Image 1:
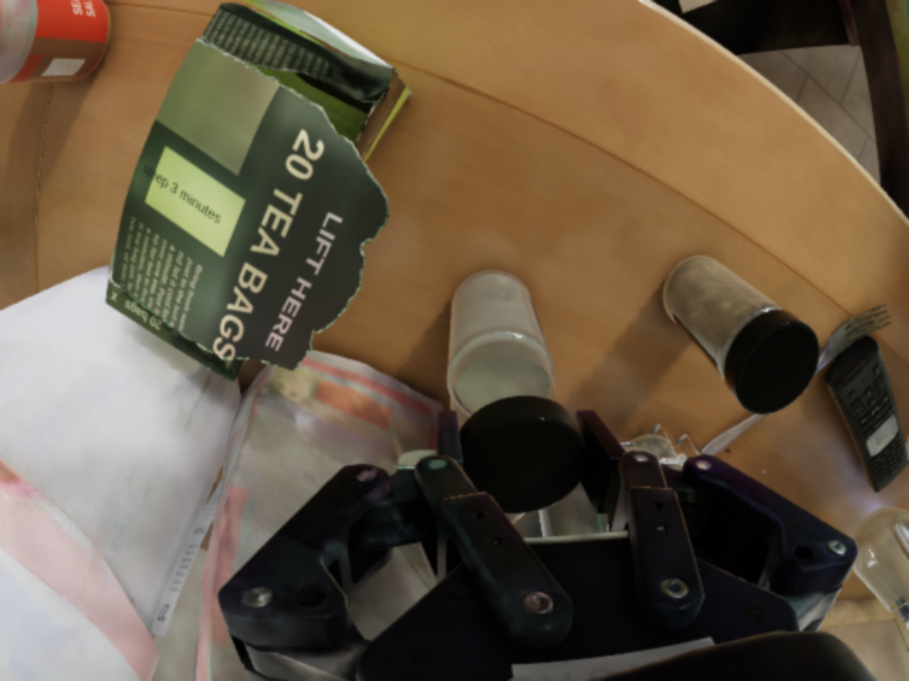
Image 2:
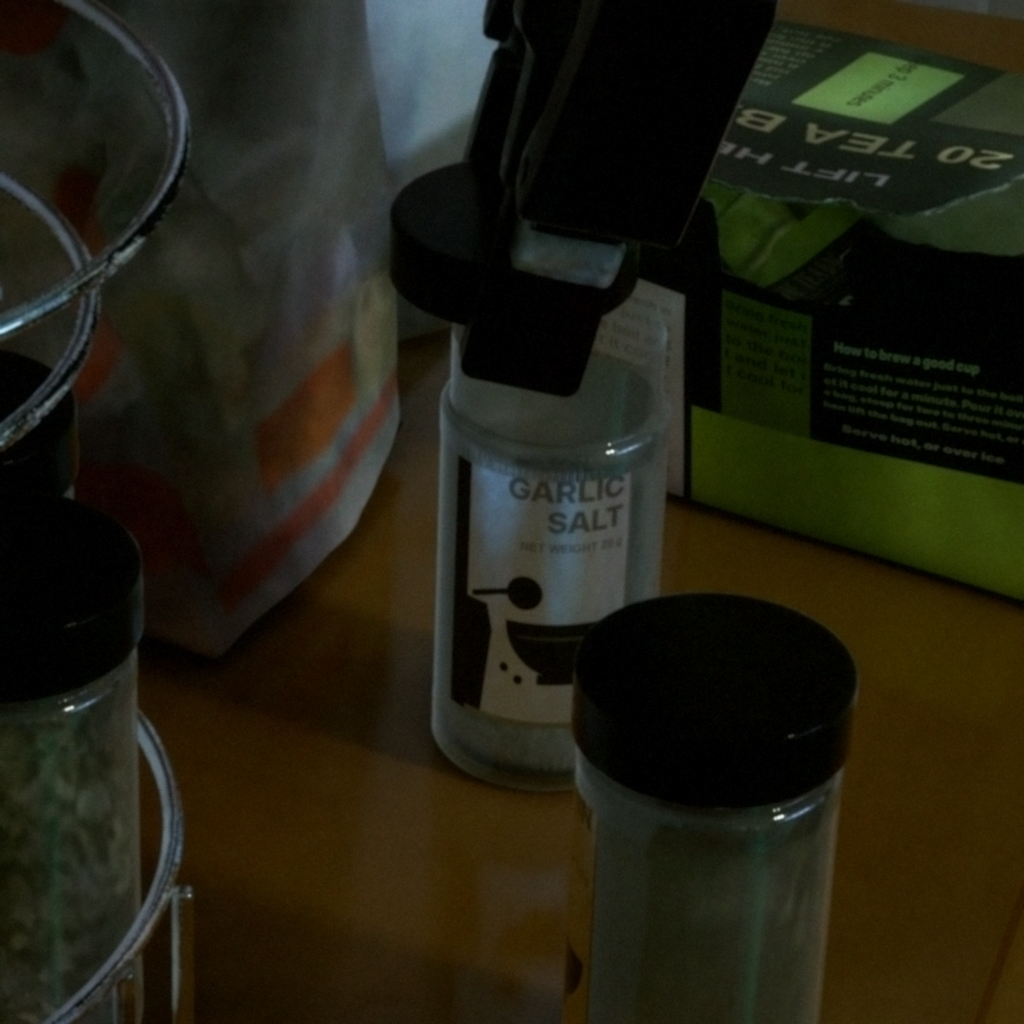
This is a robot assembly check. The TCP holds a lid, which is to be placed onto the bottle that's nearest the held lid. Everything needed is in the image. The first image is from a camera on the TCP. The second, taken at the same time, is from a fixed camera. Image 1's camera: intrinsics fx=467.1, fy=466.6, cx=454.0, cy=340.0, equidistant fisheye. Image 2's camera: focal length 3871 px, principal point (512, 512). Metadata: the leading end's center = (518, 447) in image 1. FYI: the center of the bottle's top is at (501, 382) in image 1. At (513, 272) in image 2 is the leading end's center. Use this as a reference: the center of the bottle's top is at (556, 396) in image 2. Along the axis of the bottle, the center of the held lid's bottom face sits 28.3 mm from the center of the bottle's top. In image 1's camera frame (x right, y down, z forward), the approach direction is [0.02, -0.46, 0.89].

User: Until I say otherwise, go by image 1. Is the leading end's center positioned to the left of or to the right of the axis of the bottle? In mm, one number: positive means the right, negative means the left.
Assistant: 3
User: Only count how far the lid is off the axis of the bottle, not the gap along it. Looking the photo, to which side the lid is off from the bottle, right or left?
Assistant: Right
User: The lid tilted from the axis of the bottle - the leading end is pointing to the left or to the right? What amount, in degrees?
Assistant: 1° left
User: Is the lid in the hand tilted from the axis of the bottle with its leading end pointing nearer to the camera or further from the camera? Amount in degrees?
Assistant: 0°
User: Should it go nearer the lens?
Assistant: Yes
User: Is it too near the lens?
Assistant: No
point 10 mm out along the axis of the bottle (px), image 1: (503, 396)
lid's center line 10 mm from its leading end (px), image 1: (522, 466)
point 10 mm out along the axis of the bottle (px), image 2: (558, 348)
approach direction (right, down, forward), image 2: [-0.03, 0.86, 0.50]
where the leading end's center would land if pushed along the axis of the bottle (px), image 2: (507, 409)
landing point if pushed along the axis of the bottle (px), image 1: (512, 402)
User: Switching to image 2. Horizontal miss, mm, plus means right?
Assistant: -9 mm
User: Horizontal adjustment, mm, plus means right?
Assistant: 9 mm
